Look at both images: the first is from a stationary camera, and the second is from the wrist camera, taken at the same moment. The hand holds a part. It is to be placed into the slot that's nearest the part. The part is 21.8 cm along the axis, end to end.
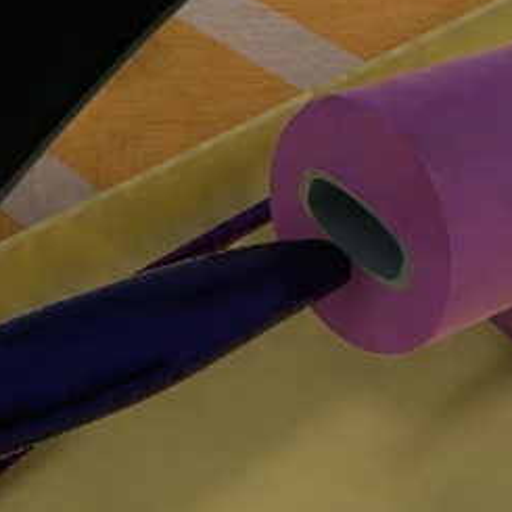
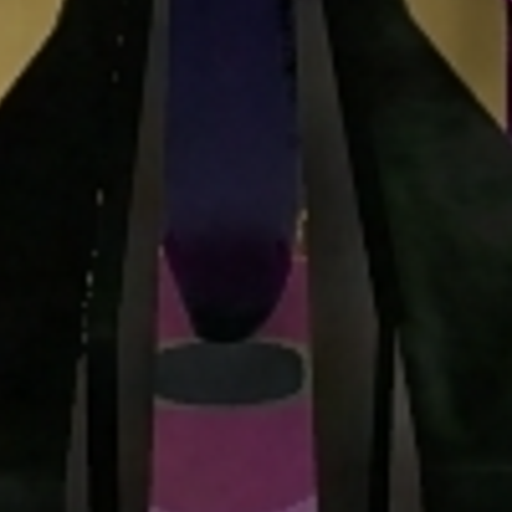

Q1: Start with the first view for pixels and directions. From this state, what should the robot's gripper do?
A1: Swing the part's tail end 3° to the near side, pivoting on its leading end. Move the part 3.1 mm toward the top of the picture and 3.6 mm to the near side. Then push it straight in.
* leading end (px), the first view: [344, 256]
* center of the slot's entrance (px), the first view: [354, 228]
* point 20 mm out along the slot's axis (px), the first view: [239, 269]
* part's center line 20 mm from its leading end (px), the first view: [227, 300]
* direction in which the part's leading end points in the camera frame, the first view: [0.80, -0.27, 0.54]
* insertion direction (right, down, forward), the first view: [0.77, -0.25, 0.58]
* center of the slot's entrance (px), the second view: [225, 373]
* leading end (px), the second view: [224, 335]
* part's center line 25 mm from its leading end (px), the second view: [223, 235]
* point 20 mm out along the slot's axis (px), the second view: [219, 303]
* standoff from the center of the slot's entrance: 0.3 mm
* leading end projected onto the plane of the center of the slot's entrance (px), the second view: [224, 336]
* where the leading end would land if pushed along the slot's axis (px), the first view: [346, 255]
